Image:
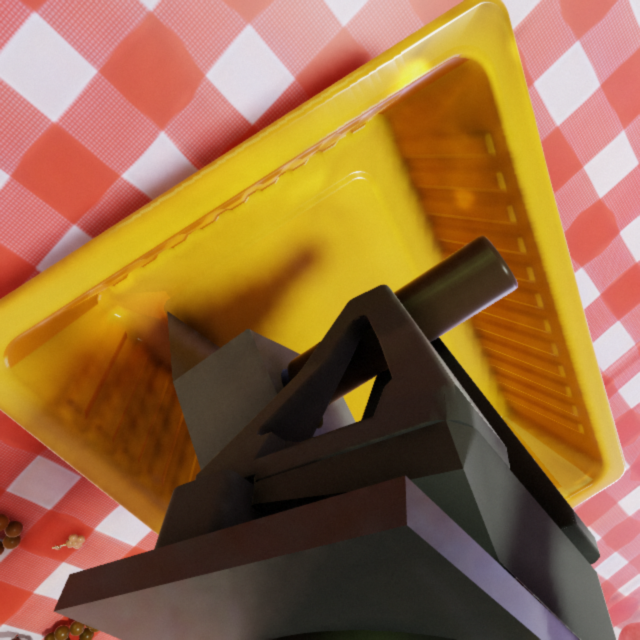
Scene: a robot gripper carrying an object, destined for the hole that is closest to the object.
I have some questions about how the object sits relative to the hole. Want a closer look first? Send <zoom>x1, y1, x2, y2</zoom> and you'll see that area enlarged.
<zoom>250, 240, 500, 490</zoom>
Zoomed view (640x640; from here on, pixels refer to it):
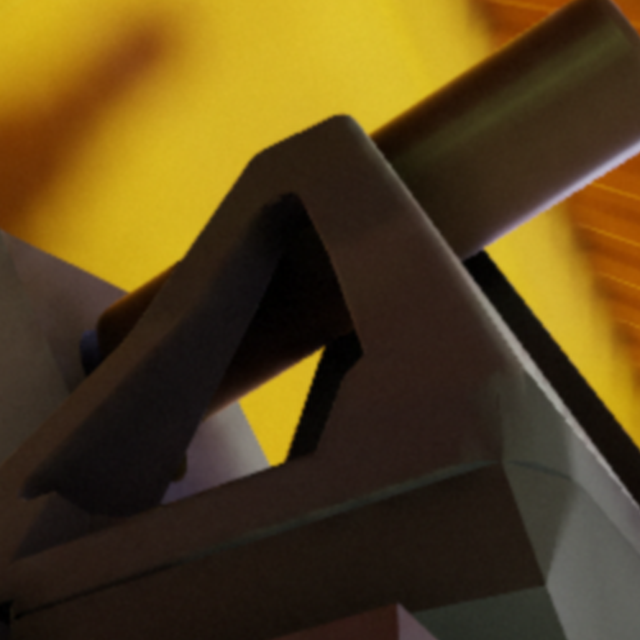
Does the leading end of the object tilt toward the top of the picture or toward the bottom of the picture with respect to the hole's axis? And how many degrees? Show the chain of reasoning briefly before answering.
Leading end at [137, 375]
50 mm back along its center line: [467, 163]
If it were straight, that would be at [465, 159]
The difference has a component of 4.5 px toward the bottom of the picture
At about 8.35 px/mm, that's 4.5 / 8.35 = 0.5 mm
Its rear end leans asin(0.5 / 50) = 1° that way, so its leading end points toward the top of the picture
So: 1° up
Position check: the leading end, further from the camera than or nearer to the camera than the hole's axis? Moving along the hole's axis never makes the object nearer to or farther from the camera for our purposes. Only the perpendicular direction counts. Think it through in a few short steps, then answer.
Leading end at [137, 375], hole at [134, 404]
Gap along the axis ≈ 3.2 mm
Pushed straight in, it lands at [118, 388]
Its miss has a component of 5.6 px nearer to the camera
Scale that way ≈ 2.61 px/mm
Offset = 5.6 / 2.61 = 2.1 mm
So: nearer
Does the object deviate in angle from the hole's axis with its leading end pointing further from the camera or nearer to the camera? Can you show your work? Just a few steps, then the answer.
If it were straight, the object would be seen about 71° from end-on
It's seen about 69° from end-on
Its rear end leans 71 - 69 = 2° nearer to the camera, so its leading end points further from the camera
So: further
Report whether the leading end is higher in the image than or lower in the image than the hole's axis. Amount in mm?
2.9 mm higher
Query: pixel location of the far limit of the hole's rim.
[157, 388]
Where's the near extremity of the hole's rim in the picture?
[108, 422]
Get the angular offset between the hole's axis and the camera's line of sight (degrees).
70
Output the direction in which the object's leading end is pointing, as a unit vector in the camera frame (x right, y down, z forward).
[-0.80, 0.54, 0.27]
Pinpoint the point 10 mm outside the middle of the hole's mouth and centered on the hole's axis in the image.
[195, 364]
